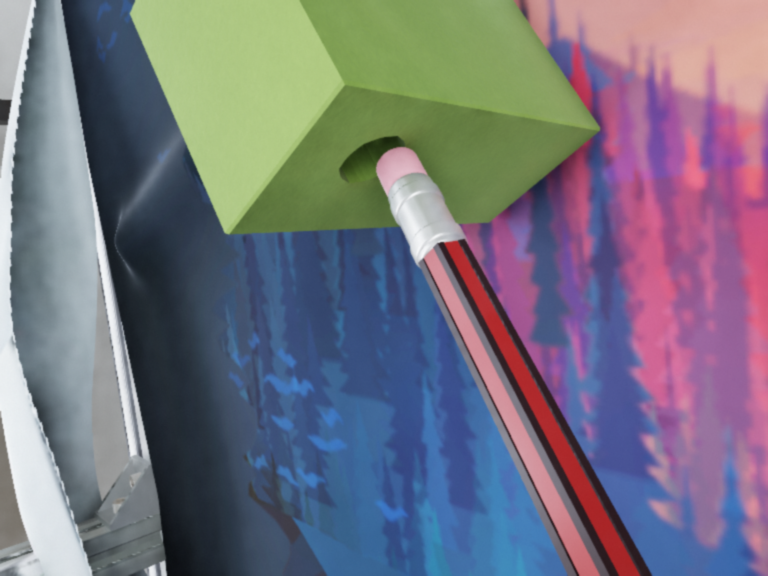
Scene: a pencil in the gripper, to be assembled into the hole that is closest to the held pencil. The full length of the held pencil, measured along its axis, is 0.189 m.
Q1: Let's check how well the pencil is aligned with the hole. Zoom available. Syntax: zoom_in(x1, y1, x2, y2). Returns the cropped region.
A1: zoom_in(280, 130, 490, 340)
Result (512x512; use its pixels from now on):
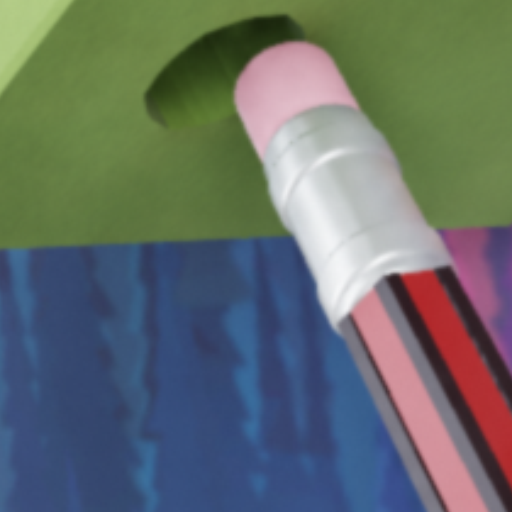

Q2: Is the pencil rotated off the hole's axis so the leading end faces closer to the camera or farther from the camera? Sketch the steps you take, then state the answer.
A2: If it were straight, the pencil would be seen about 64° from end-on
It's seen about 44° from end-on
Its rear end leans 64 - 44 = 20° closer to the camera, so its leading end points farther from the camera
Answer: Farther

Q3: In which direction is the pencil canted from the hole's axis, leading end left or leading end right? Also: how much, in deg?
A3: 1° right

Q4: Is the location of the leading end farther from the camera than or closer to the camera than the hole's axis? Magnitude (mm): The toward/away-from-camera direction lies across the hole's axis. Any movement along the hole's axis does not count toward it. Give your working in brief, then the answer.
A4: Leading end at [281, 79], hole at [226, 73]
Gap along the axis ≈ 1.0 mm
Pushed straight in, it lands at [275, 67]
Its miss has a component of 18.5 px farther from the camera
Scale that way ≈ 6.91 px/mm
Offset = 18.5 / 6.91 = 2.7 mm
Answer: 2.7 mm farther

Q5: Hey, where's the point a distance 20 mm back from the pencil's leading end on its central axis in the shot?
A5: [390, 289]

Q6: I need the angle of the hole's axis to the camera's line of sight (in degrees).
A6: 63

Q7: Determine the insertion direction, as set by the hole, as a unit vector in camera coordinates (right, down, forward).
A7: [-0.43, -0.85, 0.29]
